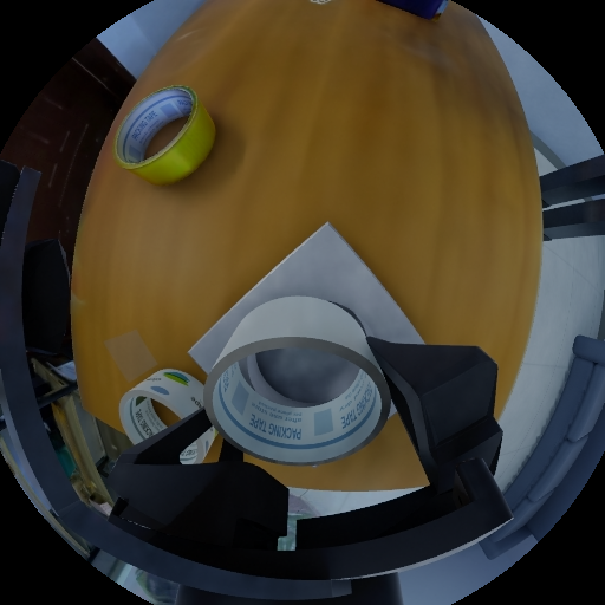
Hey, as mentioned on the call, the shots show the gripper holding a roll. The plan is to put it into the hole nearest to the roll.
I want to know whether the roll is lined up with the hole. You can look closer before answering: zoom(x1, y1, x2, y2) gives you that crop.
zoom(180, 160, 470, 450)
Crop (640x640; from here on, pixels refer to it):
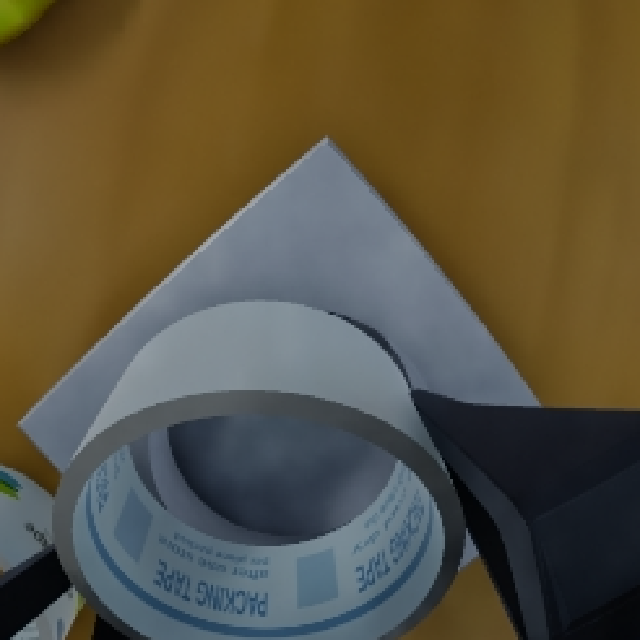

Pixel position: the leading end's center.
[263, 449]

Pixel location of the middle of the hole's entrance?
[295, 456]

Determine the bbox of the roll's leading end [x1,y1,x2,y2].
[112, 300, 416, 555]

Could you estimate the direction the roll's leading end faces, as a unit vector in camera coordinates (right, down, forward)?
[0.02, -0.34, 0.94]

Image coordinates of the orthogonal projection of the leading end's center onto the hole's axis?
[297, 473]

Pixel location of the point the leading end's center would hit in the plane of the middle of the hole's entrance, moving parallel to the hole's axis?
[263, 434]

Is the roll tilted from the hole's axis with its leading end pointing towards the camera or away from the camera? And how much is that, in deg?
Towards, 13.1 degrees

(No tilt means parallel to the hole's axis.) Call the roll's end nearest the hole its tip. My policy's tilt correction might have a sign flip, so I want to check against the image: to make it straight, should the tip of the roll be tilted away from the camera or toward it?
The tip should be tilted away from the camera.

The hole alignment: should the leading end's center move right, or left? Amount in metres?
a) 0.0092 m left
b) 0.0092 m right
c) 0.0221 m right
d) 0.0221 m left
b

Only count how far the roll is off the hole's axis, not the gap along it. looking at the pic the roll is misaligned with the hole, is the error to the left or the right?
to the left

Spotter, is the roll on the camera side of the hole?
Yes

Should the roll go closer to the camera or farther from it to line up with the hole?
Farther

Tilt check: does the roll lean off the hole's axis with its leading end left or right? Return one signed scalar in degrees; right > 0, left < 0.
+1.3
